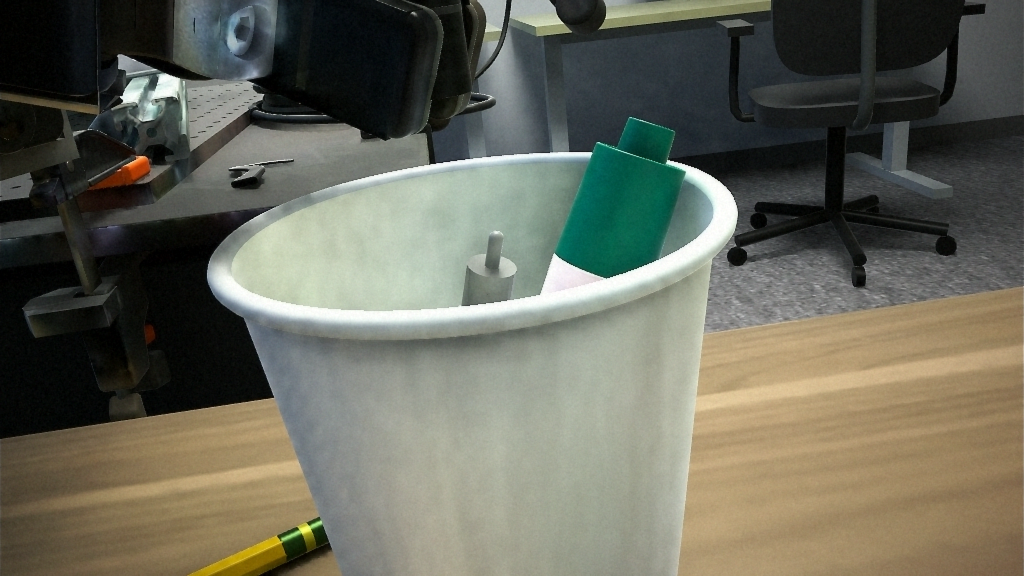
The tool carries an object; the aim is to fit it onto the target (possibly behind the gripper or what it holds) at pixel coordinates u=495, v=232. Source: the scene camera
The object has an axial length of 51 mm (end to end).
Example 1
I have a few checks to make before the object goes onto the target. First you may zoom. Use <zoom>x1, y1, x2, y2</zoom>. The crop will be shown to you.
<zoom>220, 0, 590, 370</zoom>
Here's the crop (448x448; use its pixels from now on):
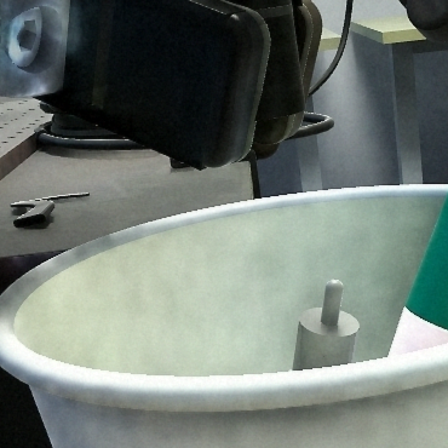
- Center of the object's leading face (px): [263, 114]
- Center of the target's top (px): [333, 280]
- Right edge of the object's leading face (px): [306, 108]
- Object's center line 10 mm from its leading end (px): [252, 40]
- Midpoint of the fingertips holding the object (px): [275, 89]
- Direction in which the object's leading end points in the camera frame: [0.11, 0.92, 0.37]
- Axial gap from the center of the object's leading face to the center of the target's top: 23.7 mm
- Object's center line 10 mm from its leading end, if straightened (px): [253, 40]
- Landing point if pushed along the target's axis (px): [283, 273]

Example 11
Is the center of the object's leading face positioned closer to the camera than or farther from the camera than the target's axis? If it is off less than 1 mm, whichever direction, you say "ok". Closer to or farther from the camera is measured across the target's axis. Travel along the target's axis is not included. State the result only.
Farther

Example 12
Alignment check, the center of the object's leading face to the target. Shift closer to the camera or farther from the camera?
Closer

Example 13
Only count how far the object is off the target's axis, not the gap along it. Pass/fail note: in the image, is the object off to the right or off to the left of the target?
Off to the left

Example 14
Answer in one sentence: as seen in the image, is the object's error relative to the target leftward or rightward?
Its error is leftward.

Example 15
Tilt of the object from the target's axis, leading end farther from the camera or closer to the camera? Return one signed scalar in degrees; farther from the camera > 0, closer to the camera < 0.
1

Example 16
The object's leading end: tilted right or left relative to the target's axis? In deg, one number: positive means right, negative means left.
1
